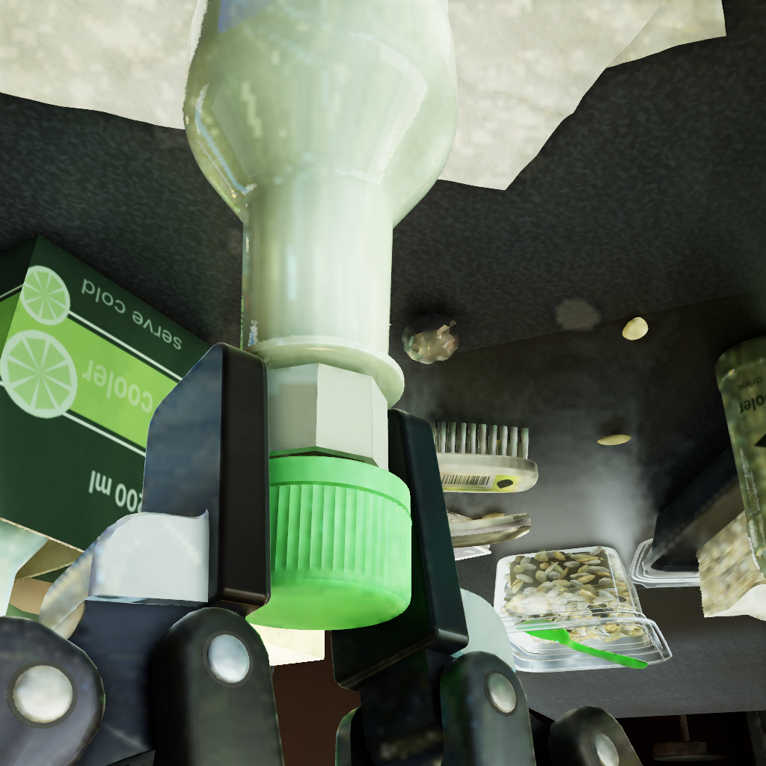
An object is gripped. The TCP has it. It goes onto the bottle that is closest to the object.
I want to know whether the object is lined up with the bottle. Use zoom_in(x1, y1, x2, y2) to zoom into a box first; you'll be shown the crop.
zoom_in(150, 390, 460, 700)
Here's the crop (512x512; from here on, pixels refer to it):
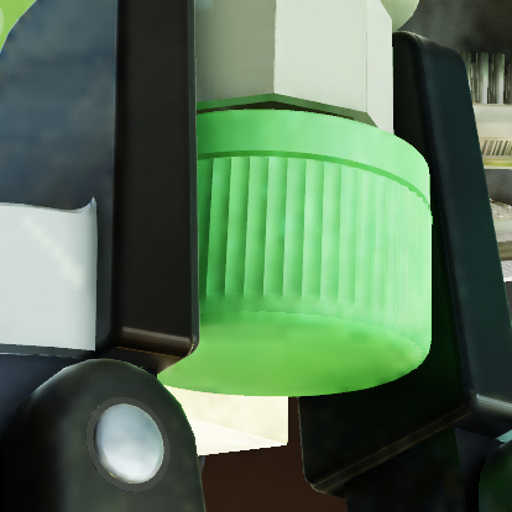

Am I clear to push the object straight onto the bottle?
Yes. It's lined up and straight, so guide it straight on.

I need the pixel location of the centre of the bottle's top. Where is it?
[267, 144]

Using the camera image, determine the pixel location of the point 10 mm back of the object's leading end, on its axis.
[266, 289]

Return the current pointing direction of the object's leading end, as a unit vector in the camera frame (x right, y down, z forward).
[0.00, -0.88, 0.48]

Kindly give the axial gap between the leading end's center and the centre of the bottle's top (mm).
2.2 mm

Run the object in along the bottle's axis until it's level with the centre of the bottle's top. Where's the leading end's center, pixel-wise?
[272, 147]
